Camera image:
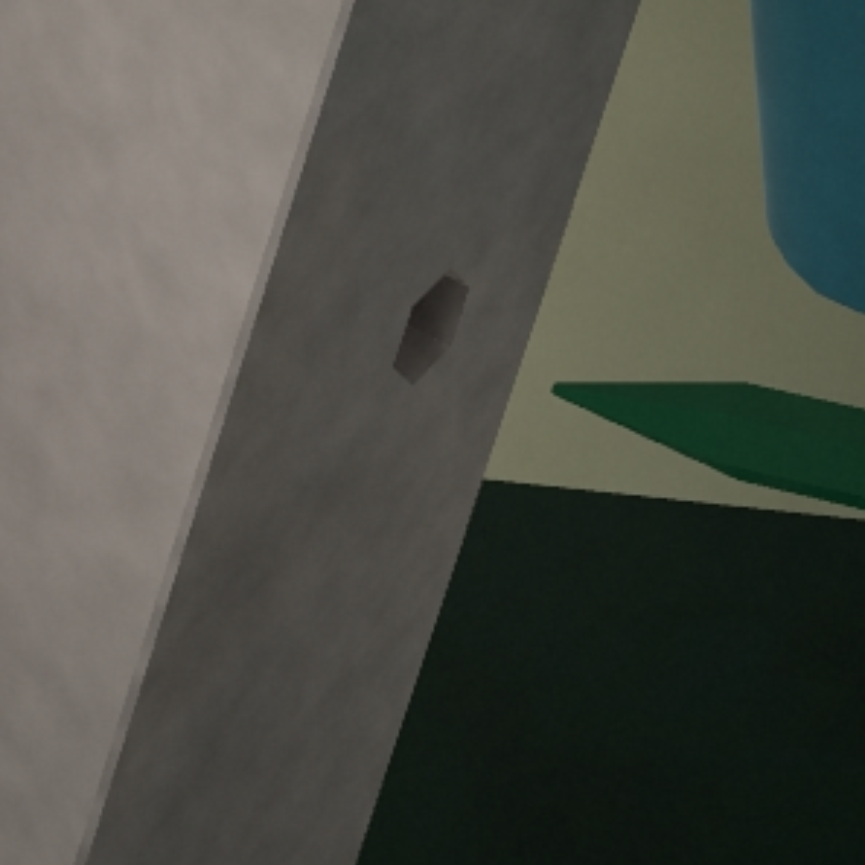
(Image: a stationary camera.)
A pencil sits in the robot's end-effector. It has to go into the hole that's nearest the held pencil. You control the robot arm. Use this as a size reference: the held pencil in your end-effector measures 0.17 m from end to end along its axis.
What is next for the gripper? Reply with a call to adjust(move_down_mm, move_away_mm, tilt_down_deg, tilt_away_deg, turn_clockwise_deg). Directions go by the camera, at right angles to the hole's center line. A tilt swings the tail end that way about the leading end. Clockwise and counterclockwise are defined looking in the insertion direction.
adjust(0.0, -3.3, 11, 16, 0)
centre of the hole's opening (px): [431, 327]
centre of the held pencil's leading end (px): [555, 388]
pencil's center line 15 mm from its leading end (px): [720, 426]
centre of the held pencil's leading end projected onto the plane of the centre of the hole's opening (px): [446, 334]
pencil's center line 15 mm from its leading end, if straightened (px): [729, 475]
